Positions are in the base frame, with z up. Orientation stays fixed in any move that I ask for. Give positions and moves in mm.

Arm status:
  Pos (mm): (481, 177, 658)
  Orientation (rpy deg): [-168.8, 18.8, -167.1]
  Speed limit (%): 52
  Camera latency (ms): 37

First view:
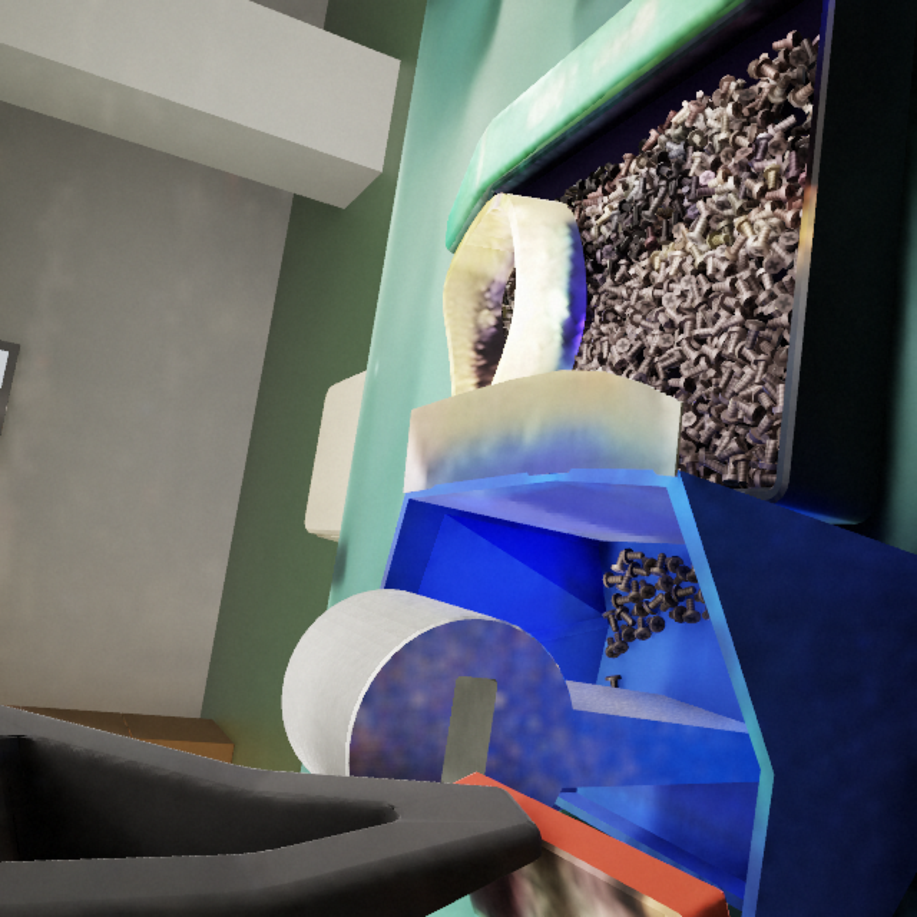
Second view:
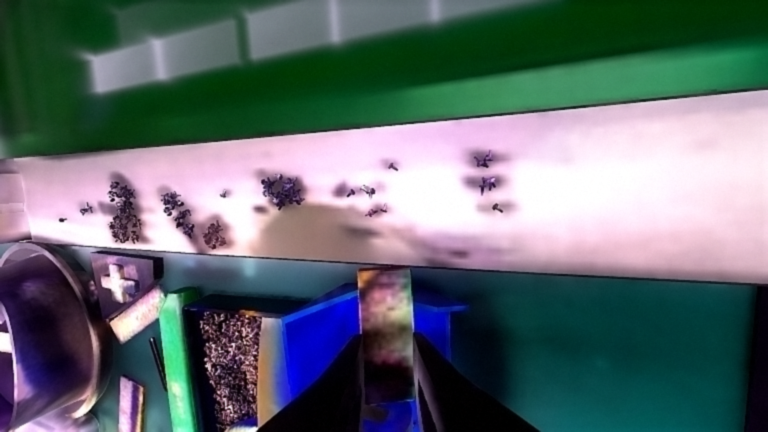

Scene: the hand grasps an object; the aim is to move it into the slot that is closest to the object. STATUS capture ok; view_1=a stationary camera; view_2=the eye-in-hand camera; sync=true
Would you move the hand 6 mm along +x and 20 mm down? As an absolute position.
(487, 177, 638)
